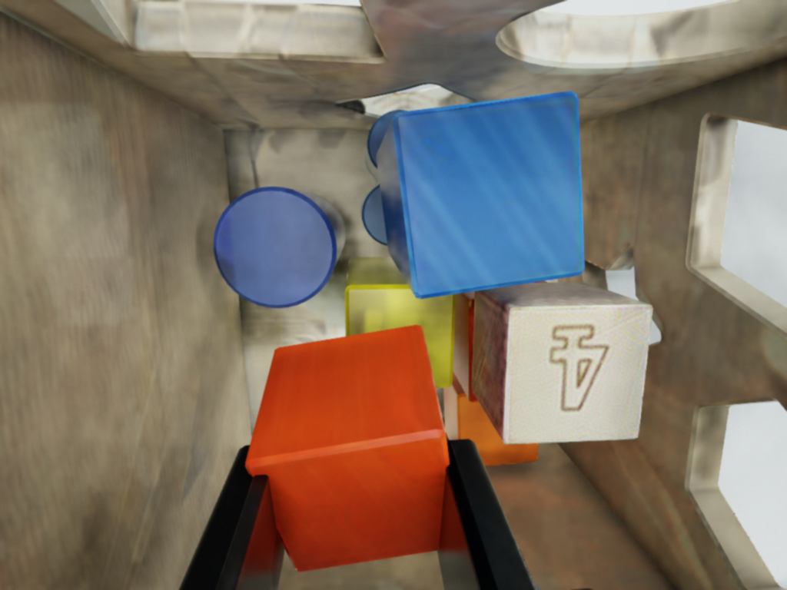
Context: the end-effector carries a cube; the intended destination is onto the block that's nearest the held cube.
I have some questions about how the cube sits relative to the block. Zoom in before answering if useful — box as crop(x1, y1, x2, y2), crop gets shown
crop(240, 160, 630, 550)
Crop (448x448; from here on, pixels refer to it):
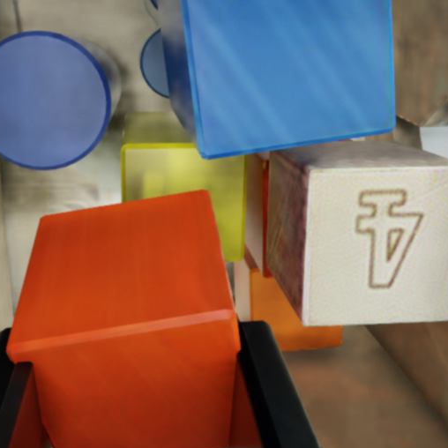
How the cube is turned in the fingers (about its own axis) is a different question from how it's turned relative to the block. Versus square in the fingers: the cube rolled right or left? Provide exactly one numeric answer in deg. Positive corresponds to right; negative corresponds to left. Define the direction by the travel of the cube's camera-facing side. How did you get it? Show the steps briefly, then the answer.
Across its leading end, its midline runs from (60, 276) to (218, 250)
Square in the fingers, that would run from (58, 266) to (218, 261)
So it's rolled about 10° left
Final answer: -10
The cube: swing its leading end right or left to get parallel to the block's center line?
left
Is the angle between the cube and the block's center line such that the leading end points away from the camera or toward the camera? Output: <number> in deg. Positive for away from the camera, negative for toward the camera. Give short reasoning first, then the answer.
Leading end at (139, 263)
20 mm back along its center line: (140, 357)
If it were straight, that would be at (140, 322)
The difference has a component of 38.8 px away from the camera
At about 6.28 px/mm, that's 38.8 / 6.28 = 6.2 mm
Its rear end leans asin(6.2 / 20) = 18° that way, so its leading end points toward the camera
Final answer: -18
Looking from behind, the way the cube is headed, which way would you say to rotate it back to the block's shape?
Clockwise.
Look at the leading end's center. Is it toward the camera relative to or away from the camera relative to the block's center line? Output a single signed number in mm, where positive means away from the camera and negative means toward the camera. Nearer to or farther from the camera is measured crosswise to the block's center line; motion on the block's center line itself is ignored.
+1.8
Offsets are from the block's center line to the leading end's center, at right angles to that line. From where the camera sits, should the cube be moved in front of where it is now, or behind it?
in front
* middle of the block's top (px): (184, 206)
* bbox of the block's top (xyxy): [119, 143, 249, 267]
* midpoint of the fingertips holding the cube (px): (139, 381)
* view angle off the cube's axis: 42°
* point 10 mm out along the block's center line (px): (189, 221)
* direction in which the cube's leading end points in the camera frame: [-0.07, -0.50, 0.86]
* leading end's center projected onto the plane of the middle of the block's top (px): (138, 221)
